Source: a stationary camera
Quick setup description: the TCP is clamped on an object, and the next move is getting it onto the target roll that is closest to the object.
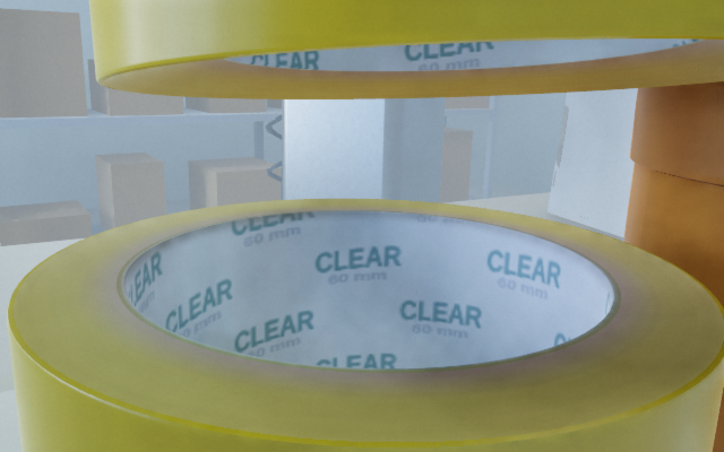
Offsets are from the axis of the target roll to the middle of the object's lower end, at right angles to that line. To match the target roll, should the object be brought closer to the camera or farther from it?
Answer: Closer
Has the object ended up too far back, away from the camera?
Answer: Yes
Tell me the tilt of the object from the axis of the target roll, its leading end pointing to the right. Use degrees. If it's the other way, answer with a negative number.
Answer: 3.1
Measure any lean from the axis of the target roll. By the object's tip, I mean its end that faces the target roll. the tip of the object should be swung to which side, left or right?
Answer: left
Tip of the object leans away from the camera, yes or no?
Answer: No
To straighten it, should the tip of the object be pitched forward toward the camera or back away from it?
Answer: The tip should be pitched back away from the camera.
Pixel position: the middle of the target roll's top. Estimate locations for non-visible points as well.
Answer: [368, 262]
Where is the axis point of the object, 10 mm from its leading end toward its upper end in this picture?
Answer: [451, 26]
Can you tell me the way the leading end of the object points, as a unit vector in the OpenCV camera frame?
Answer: [0.02, 0.99, 0.15]
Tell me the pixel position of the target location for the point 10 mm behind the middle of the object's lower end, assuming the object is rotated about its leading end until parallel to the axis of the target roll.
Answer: [454, 26]
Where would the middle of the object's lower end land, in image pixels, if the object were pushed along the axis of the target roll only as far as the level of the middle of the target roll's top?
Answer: [441, 254]
